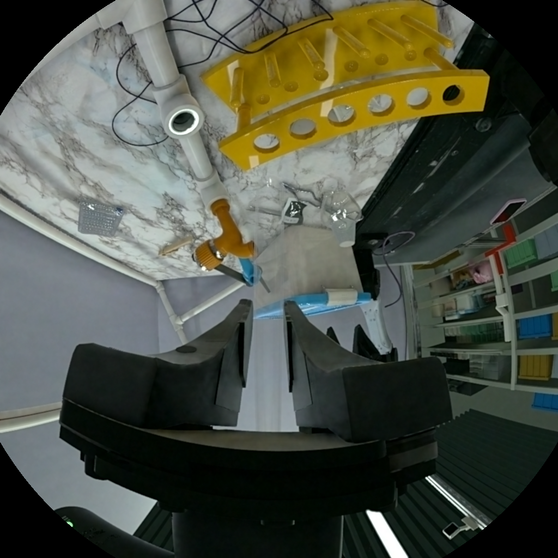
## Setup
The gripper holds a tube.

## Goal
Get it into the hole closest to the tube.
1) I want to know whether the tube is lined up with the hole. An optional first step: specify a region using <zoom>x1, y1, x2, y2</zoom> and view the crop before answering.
<zoom>180, 120, 370, 310</zoom>
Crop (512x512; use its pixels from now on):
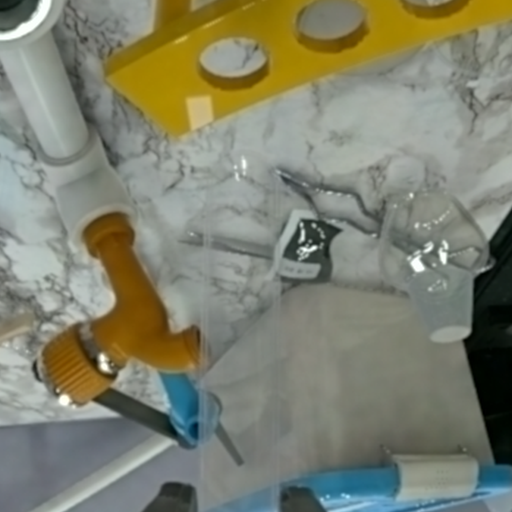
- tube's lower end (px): (244, 153)
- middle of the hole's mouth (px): (234, 65)
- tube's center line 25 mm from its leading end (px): (242, 238)
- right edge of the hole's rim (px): (271, 62)
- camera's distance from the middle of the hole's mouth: 19.1 cm
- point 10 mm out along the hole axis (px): (236, 87)
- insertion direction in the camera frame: [-0.09, -0.97, 0.23]
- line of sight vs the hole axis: 41.9°
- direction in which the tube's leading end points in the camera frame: [0.01, -1.00, 0.03]
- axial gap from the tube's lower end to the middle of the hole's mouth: 36.1 mm
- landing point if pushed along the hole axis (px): (236, 66)
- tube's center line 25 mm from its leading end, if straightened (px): (251, 229)

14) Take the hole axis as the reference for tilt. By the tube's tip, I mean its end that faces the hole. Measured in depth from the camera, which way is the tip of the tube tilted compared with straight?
Toward the camera

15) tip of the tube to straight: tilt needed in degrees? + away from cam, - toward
+11.4°
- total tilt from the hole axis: 12.8°
